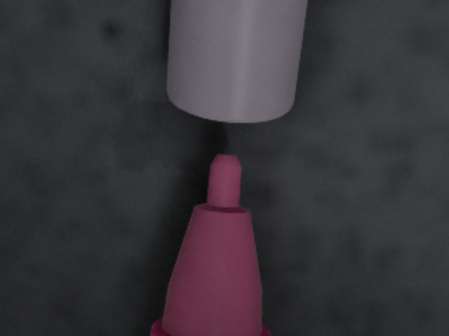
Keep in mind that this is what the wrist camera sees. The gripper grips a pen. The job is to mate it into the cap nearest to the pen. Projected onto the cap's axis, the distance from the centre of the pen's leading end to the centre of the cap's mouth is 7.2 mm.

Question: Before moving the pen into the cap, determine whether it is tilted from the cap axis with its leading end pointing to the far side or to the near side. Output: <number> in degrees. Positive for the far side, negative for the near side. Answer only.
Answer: 23
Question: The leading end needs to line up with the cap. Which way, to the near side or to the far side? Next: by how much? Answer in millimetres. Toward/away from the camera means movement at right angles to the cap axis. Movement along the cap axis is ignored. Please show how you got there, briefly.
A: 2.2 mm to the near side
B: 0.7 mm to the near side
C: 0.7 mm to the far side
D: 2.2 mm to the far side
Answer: Leading end at (227, 155), cap at (230, 96)
Gap along the axis ≈ 7.2 mm
Pushed straight in, it lands at (232, 103)
Its miss has a component of 6.6 px to the near side
Scale that way ≈ 3.02 px/mm
Offset = 6.6 / 3.02 = 2.2 mm
Answer: D
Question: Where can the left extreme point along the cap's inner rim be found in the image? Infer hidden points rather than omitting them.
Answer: (174, 91)
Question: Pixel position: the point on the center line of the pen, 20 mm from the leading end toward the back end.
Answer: (213, 308)
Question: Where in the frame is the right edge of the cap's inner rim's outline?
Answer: (286, 102)
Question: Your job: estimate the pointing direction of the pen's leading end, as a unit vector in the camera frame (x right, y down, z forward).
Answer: [0.09, -1.00, -0.03]
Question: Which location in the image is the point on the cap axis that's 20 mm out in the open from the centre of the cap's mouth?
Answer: (218, 229)
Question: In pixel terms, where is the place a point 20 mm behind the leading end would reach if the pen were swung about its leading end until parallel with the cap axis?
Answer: (215, 281)
